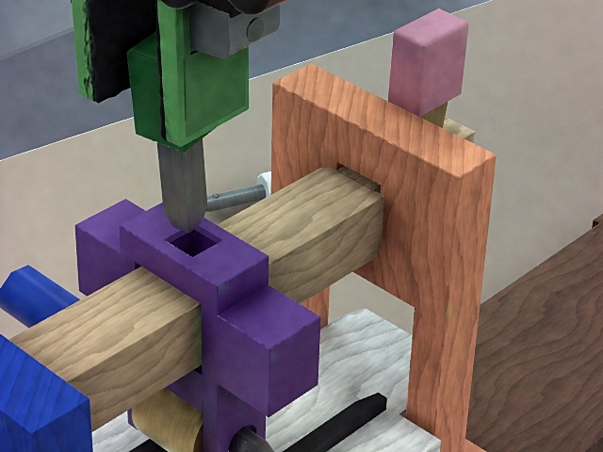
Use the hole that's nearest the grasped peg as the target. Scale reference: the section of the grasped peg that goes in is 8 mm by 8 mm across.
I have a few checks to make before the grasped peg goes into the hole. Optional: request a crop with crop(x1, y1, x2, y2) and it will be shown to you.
crop(100, 120, 290, 310)
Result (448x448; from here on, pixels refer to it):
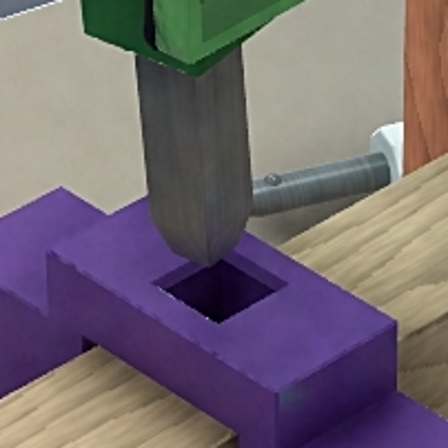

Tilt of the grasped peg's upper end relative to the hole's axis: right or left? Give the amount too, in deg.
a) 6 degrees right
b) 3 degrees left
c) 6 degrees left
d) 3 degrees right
b

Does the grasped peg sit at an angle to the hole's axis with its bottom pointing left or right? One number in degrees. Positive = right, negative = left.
3

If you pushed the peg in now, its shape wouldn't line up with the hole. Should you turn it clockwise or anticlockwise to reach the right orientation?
Turn it clockwise.

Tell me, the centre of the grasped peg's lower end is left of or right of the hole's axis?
left

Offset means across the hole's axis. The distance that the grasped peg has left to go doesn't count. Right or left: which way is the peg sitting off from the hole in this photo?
left

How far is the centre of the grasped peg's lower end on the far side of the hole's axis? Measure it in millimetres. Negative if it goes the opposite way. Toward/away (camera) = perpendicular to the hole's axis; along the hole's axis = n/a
-1.5

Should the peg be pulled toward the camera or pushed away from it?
pushed
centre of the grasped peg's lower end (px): (205, 249)
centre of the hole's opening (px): (219, 283)
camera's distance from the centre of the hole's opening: 41.4 cm
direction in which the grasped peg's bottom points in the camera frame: [0.03, 0.80, 0.60]

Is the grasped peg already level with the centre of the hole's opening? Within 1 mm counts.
no
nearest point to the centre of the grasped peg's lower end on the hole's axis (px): (219, 241)
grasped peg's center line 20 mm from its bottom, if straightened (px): (202, 89)
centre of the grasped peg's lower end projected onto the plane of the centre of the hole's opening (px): (206, 292)
